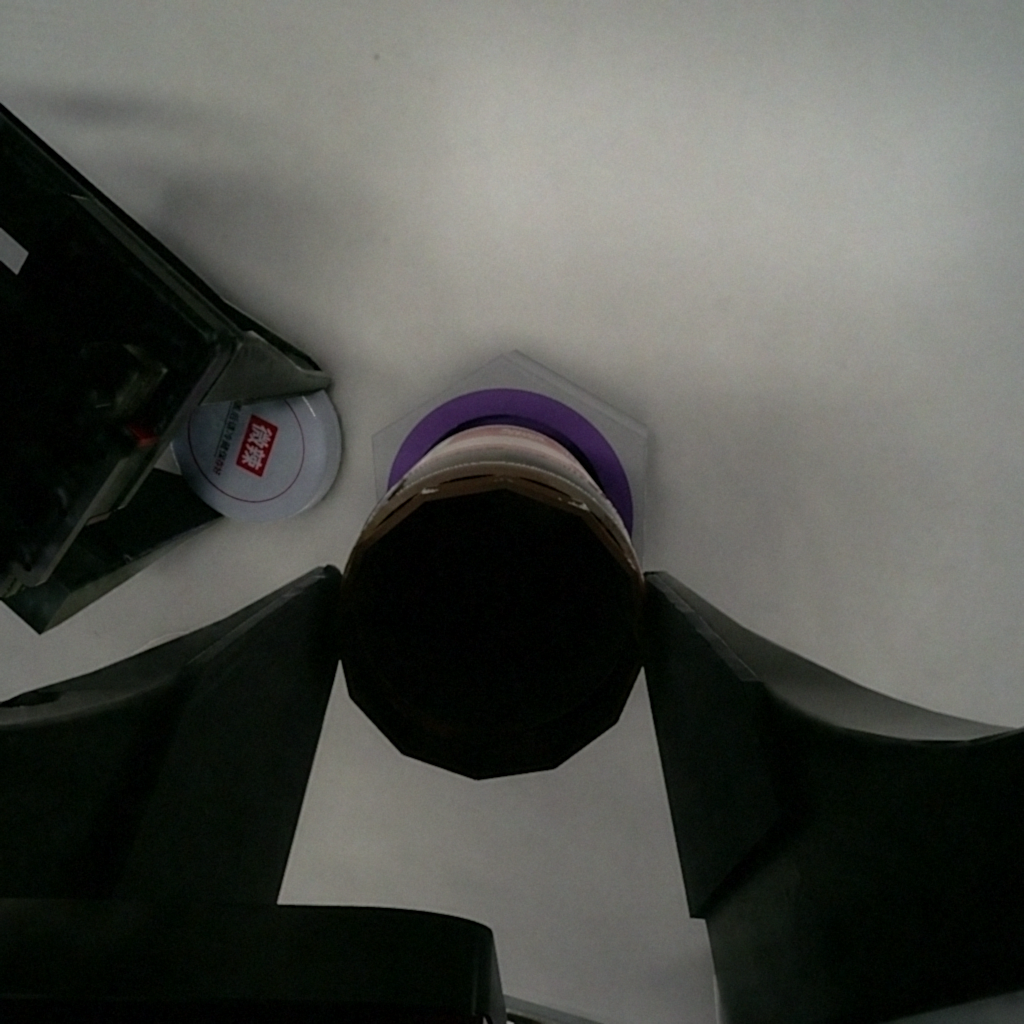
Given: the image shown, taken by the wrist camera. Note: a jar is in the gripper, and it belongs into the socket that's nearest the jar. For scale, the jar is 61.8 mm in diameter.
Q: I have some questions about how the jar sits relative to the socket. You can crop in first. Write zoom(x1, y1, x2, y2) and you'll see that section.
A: zoom(320, 350, 830, 860)
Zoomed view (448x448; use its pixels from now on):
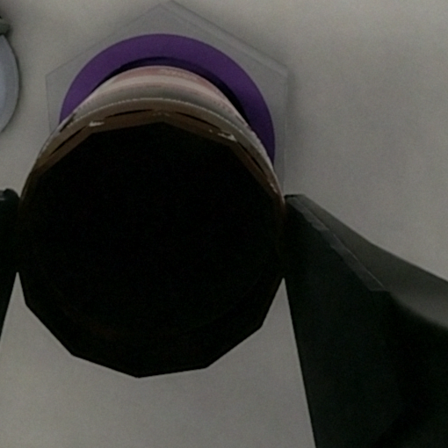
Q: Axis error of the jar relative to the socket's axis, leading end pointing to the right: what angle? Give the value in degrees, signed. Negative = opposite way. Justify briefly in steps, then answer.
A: Leading end at x=157, y=153
50 mm back along its center line: x=155, y=190
If it were straight, that would be at x=119, y=206
The difference has a component of 34.6 px to the right
At about 3.54 px/mm, that's 34.6 / 3.54 = 9.8 mm
Its back end leans asin(9.8 / 50) = 11° that way, so its leading end points to the left
Answer: -11
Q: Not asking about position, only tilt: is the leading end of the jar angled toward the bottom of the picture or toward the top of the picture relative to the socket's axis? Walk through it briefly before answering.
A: Leading end at x=157, y=153
50 mm back along its center line: x=155, y=190
If it were straight, that would be at x=119, y=206
The difference has a component of 16.3 px toward the top of the picture
At about 3.39 px/mm, that's 16.3 / 3.39 = 4.8 mm
Its back end leans asin(4.8 / 50) = 6° that way, so its leading end points toward the bottom of the picture
Answer: down
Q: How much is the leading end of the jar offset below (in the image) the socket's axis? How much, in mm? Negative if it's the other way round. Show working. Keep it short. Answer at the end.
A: Leading end at x=157, y=153, socket at x=162, y=145
Gap along the axis ≈ 11.8 mm
Pushed straight in, it lands at x=164, y=144
Its miss has a component of 1.0 px toward the top of the picture
Scale that way ≈ 2.58 px/mm
Offset = 1.0 / 2.58 = 0.4 mm
Answer: -0.4
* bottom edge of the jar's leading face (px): x=158, y=232
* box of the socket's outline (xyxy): [78, 56, 252, 227]
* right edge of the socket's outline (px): x=252, y=150
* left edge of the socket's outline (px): x=78, y=140
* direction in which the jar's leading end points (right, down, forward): [0.00, -0.19, 0.98]
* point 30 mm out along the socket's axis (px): x=144, y=170
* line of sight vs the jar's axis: 12°
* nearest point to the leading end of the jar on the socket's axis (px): x=156, y=154
